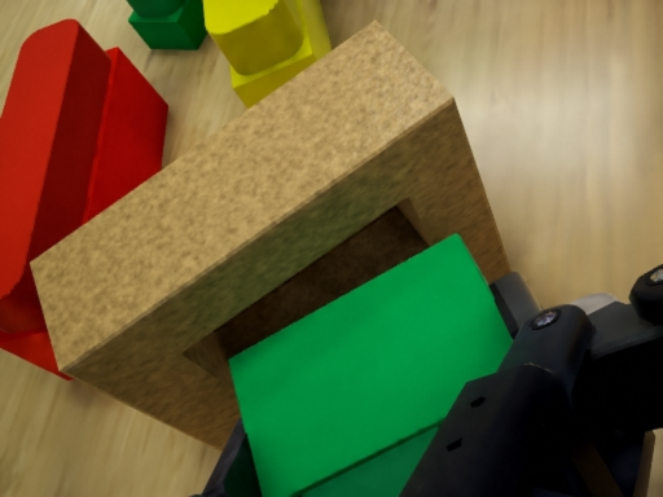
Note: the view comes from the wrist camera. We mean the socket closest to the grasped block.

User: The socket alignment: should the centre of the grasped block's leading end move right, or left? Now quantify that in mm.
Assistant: Left, 6.9 mm

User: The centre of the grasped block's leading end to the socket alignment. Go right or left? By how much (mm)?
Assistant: Left, 6.9 mm

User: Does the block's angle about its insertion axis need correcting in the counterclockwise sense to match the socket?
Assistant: No.

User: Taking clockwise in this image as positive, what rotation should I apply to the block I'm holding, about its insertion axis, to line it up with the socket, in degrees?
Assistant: +4°

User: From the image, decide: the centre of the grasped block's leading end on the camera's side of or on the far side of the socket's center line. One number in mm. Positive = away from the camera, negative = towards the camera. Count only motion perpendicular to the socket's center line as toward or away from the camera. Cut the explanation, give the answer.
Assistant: 5.2

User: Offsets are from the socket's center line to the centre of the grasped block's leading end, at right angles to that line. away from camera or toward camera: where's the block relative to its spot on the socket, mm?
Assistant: away from camera, 5.2 mm

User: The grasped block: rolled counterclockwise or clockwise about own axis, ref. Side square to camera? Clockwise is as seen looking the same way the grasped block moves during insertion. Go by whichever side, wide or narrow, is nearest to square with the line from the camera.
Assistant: Counterclockwise

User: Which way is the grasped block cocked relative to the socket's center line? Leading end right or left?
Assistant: Right

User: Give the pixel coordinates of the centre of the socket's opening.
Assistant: [319, 304]

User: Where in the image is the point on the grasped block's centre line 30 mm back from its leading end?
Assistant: [406, 430]

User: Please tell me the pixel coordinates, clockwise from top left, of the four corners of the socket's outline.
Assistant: [180, 353], [408, 195], [441, 261], [244, 396]

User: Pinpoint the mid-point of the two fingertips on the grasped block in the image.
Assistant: [392, 380]

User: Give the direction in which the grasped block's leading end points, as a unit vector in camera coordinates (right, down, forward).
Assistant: [-0.29, -0.73, 0.62]

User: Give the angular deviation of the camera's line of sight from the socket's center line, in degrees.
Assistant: 57°

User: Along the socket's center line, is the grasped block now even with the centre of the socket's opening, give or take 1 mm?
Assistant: No

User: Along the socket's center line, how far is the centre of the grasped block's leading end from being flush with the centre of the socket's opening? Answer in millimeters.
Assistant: 8.7 mm

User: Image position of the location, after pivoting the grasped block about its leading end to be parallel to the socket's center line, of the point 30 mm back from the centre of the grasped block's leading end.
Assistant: [426, 421]

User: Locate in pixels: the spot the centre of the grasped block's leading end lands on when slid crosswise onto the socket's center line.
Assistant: [335, 329]

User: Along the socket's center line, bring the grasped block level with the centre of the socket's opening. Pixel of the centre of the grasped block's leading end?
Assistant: [348, 299]
